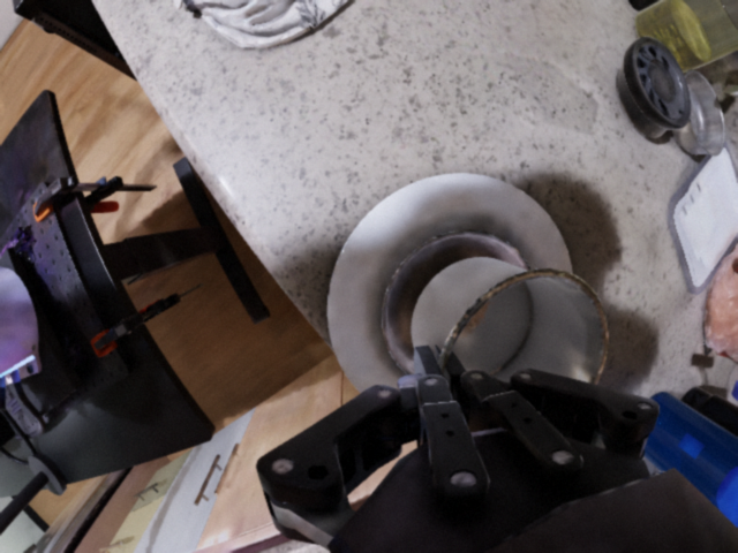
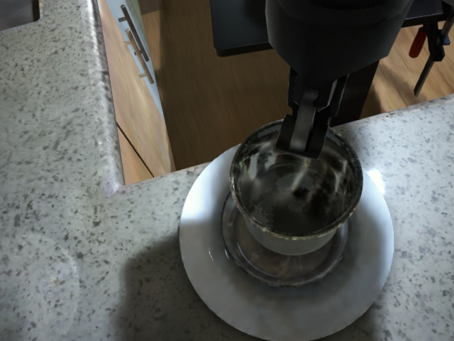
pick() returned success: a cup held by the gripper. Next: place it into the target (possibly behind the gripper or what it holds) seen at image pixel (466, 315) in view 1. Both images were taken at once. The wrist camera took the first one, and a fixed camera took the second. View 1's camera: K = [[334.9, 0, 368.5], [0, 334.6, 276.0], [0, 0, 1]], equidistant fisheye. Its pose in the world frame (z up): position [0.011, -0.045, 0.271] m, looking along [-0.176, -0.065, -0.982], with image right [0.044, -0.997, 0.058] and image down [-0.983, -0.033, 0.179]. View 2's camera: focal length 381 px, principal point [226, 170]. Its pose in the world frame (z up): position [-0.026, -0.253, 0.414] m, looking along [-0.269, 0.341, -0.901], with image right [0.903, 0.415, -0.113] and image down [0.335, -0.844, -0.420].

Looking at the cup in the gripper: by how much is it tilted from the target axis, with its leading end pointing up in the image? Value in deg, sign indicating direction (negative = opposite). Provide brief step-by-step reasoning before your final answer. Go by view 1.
Leading end at [475, 323]
50 mm back along its center line: [507, 350]
If it were straight, that would be at [506, 350]
The difference has a component of 0.1 px down in the image
At about 1.67 px/mm, that's 0.1 / 1.67 = 0.1 mm
Its back end leans asin(0.1 / 50) = 0° that way
Final answer: 0
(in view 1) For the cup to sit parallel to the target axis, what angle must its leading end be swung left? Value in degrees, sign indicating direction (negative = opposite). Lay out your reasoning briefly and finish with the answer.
Leading end at [475, 323]
50 mm back along its center line: [507, 350]
If it were straight, that would be at [506, 350]
The difference has a component of 1.3 px right
At about 1.58 px/mm, that's 1.3 / 1.58 = 0.8 mm
Its back end leans asin(0.8 / 50) = 1° that way, so its leading end points left
Final answer: -1
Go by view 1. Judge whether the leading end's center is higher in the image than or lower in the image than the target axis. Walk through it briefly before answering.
Leading end at [475, 323], target at [466, 315]
Gap along the axis ≈ 32.0 mm
Pushed straight in, it lands at [460, 310]
Its miss has a component of 5.4 px up in the image
Scale that way ≈ 1.23 px/mm
Offset = 5.4 / 1.23 = 4.4 mm
Final answer: higher
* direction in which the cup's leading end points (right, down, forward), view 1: [-0.07, -0.18, 0.98]
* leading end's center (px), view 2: [291, 207]
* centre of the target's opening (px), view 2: [284, 220]
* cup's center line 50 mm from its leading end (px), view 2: [293, 188]
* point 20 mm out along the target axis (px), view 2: [284, 214]
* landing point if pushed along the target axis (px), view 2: [290, 217]
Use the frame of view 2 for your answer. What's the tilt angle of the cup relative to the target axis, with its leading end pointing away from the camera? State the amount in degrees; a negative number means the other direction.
+1
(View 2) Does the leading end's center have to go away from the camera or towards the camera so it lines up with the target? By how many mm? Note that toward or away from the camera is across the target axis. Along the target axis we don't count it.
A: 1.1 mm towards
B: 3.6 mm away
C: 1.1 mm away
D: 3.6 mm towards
D
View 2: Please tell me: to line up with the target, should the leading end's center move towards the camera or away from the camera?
towards
